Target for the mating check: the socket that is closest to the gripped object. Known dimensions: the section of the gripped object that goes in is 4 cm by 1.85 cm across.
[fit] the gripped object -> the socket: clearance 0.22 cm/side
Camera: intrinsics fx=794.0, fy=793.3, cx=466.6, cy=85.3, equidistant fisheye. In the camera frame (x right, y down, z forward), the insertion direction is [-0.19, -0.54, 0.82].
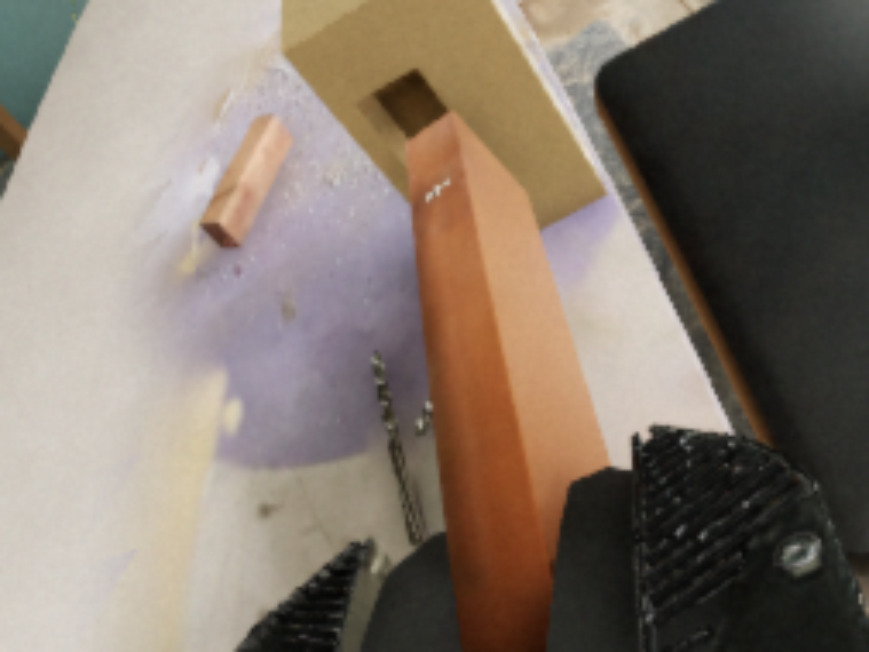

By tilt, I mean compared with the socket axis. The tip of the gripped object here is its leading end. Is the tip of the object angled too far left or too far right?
Too far right
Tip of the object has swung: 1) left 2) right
2
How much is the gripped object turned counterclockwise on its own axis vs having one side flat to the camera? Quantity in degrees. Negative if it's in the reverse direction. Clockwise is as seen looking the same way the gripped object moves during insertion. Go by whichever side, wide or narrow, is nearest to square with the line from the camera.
26
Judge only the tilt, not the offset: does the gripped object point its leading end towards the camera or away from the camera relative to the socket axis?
Away
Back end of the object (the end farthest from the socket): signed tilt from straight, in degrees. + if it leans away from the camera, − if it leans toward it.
-7°
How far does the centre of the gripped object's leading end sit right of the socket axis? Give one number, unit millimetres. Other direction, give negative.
11
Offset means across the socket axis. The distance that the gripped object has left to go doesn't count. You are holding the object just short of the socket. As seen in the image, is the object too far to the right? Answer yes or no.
Yes
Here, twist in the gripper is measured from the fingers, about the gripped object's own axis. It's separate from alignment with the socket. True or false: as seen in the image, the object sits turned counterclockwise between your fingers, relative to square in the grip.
True
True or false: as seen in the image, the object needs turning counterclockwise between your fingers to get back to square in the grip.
False
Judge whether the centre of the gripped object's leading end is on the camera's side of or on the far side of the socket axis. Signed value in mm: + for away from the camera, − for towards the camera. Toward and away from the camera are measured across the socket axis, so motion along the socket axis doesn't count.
3
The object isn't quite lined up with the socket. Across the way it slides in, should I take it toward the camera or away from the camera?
toward
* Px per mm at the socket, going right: 3.1
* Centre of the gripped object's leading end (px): [467, 170]
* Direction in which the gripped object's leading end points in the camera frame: [-0.11, -0.45, 0.89]
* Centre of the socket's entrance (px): [421, 132]
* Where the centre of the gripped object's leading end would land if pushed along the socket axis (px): [455, 130]
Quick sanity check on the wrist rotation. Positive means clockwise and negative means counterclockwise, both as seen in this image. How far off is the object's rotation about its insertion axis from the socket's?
-7°
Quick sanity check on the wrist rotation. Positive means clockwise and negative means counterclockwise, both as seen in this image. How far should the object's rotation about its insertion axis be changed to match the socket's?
7°
